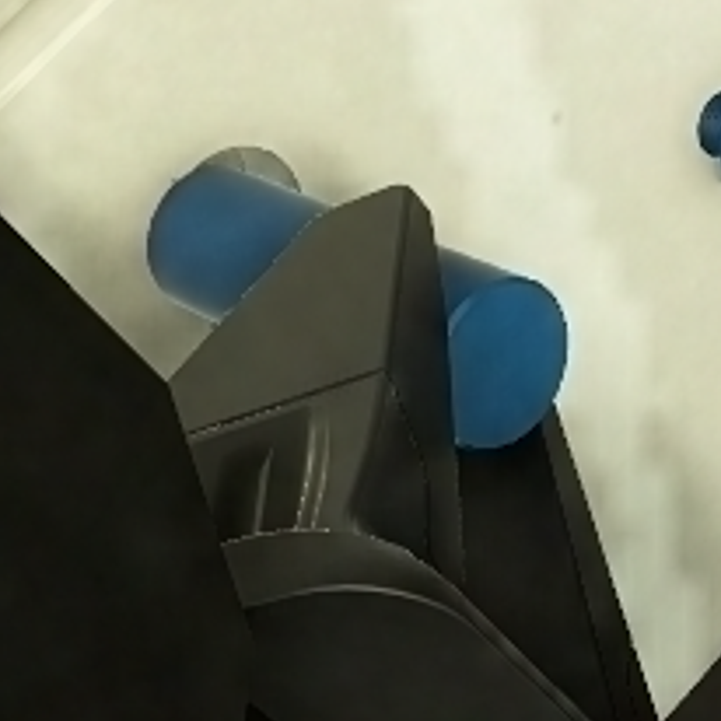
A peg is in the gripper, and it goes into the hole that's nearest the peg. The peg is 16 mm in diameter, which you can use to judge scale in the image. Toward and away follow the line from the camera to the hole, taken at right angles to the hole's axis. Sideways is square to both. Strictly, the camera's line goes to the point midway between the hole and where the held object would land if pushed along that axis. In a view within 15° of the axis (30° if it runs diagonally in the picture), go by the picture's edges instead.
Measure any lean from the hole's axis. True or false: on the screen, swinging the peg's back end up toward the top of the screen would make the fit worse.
True
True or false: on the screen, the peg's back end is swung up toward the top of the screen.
True
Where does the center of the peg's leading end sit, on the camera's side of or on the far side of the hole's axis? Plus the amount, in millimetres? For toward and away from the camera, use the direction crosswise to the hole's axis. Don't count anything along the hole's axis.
4.9 mm to the camera's side
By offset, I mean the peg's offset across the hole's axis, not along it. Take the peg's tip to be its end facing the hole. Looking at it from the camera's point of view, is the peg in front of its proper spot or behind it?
front
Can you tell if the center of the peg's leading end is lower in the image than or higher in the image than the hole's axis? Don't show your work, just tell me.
Lower
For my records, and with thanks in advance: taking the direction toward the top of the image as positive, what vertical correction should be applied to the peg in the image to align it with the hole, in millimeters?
+3.2 mm
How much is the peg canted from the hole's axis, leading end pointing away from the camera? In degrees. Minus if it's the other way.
-1
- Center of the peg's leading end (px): [209, 236]
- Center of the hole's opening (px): [237, 219]
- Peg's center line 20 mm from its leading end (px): [314, 283]
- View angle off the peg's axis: 35°
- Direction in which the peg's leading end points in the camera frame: [-0.62, -0.18, 0.77]
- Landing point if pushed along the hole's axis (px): [190, 224]
